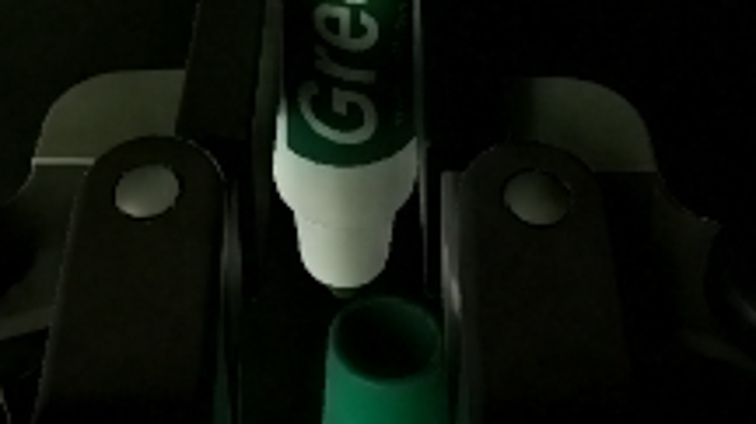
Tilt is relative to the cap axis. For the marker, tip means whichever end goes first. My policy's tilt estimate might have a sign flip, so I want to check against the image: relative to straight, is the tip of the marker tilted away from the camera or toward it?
The tip is tilted away from the camera.
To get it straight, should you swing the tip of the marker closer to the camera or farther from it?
closer
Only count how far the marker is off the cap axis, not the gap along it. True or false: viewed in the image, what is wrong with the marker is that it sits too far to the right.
False
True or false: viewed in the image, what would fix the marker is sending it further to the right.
True
